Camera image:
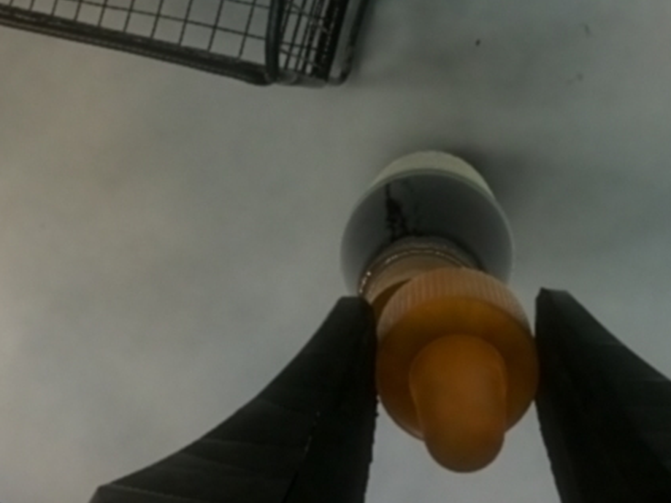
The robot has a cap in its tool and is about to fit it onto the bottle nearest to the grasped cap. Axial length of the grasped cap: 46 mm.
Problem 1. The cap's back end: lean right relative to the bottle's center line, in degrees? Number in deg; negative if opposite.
0.9
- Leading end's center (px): (453, 340)
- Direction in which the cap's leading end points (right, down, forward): [-0.02, -0.10, 1.00]
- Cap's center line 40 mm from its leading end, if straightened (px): (459, 437)
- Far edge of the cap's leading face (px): (452, 408)
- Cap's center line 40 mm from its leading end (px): (464, 431)
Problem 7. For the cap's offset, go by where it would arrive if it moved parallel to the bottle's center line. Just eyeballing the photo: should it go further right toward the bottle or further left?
It should go further left.
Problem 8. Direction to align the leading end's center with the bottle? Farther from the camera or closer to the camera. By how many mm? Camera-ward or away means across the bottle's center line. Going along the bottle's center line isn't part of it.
Farther, 0.4 mm
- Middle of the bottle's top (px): (420, 335)
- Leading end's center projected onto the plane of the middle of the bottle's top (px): (453, 333)
